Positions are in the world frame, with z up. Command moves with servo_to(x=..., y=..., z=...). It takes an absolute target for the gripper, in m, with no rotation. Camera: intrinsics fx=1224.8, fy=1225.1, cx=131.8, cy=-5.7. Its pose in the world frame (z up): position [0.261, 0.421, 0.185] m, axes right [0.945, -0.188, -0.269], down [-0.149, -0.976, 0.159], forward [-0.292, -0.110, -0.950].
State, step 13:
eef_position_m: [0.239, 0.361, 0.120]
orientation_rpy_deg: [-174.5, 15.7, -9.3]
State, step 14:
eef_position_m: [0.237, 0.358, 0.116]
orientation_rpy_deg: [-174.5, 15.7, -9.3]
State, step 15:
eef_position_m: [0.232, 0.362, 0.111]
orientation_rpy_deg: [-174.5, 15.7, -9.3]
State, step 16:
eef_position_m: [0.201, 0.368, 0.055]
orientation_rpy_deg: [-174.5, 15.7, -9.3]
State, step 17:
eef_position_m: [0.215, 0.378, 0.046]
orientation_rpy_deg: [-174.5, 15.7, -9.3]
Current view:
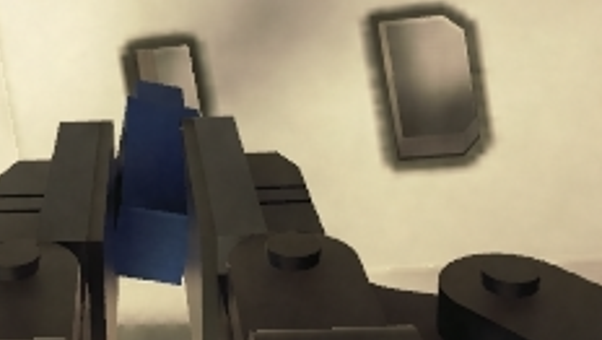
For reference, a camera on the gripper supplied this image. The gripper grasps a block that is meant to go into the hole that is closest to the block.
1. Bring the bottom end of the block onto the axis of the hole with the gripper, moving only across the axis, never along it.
servo_to(x=0.215, y=0.378, z=0.046)
